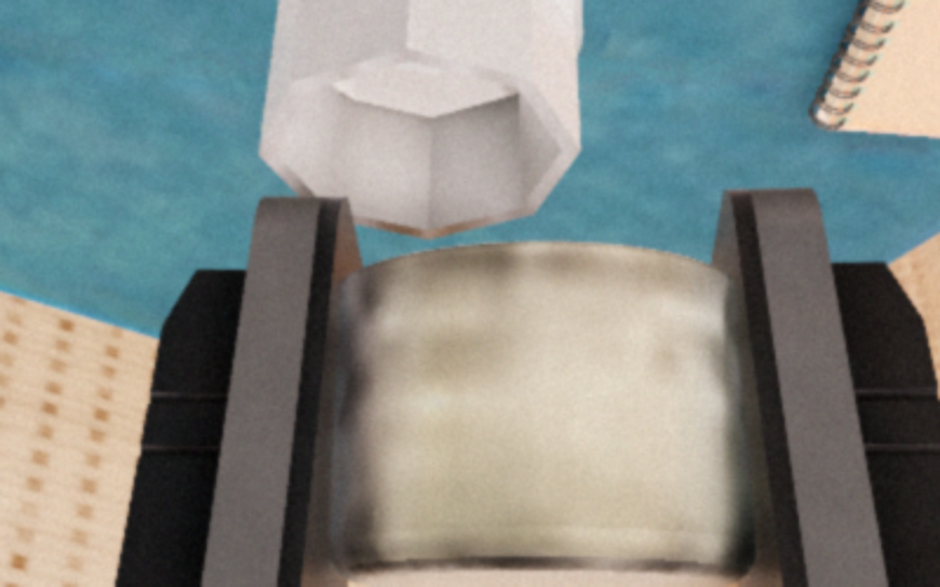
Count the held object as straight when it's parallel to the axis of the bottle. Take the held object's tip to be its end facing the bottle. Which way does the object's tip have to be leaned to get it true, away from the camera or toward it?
Away
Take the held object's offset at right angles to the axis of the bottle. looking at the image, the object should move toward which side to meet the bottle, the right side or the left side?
the left side
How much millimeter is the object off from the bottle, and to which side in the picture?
9 mm to the right
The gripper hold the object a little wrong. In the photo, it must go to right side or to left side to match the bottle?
Left side
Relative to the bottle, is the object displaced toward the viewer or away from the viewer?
Away from the viewer
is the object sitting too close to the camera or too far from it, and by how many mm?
too far from the camera, 6 mm
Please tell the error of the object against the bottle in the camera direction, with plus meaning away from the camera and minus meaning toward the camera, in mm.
+6 mm
